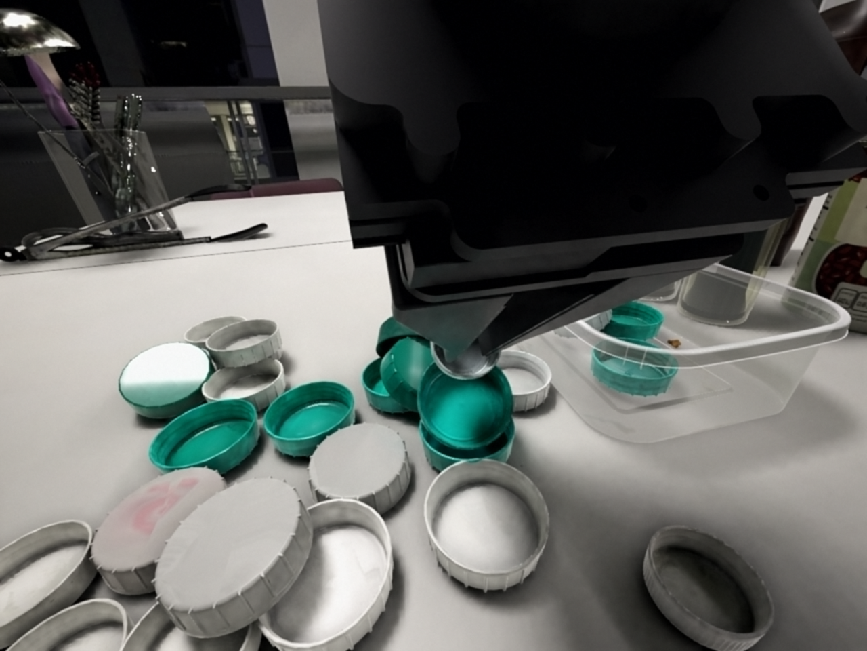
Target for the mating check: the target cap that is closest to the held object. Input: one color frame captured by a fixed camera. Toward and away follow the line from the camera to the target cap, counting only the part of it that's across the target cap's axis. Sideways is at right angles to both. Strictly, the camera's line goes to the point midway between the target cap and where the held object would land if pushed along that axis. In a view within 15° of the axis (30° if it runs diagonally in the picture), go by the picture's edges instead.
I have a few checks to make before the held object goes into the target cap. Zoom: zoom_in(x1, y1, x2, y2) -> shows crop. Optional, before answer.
zoom_in(310, 190, 610, 490)
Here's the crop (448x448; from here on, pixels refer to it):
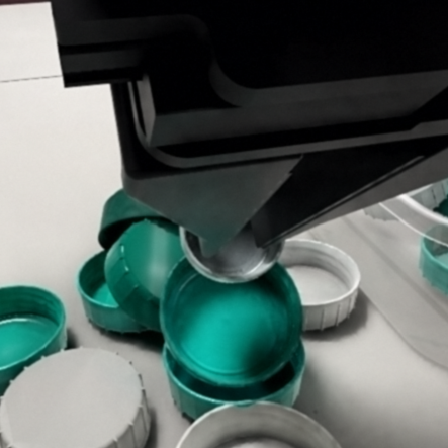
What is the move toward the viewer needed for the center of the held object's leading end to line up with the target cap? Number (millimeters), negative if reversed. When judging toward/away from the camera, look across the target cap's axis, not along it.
+15
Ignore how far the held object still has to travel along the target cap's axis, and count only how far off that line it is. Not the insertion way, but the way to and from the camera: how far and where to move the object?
15 mm closer to the camera
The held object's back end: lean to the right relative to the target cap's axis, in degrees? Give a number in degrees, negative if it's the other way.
+5.4
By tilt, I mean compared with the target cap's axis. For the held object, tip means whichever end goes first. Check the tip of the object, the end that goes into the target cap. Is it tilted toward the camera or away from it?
Away from it
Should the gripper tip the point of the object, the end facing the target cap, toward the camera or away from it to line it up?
Toward the camera
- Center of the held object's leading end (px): (226, 236)
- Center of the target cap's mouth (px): (232, 308)
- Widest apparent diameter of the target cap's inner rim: 142 px
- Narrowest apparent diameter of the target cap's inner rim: 132 px
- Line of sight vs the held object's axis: 17.5°
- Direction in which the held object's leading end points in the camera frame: [-0.10, 0.30, 0.95]
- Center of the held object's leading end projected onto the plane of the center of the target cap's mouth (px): (221, 250)
